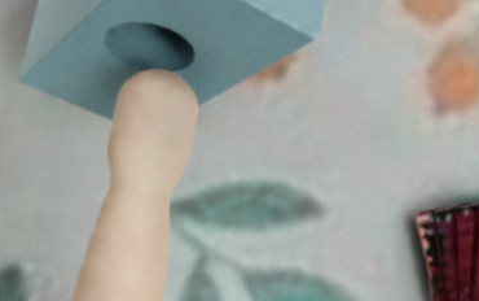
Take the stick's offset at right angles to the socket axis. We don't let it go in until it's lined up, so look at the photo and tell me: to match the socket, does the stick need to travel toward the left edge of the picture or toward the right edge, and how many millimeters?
Toward the left edge, 4 mm

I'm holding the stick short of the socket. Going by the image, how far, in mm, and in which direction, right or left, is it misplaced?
4 mm, right

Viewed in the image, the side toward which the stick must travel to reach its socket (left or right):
Left

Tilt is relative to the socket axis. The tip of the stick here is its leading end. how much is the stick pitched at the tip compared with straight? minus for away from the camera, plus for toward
+2.8°

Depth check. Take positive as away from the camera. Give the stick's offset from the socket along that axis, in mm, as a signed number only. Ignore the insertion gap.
+2

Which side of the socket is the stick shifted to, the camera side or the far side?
The far side, 2 mm.

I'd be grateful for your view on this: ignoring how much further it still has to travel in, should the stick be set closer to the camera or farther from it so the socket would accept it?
closer
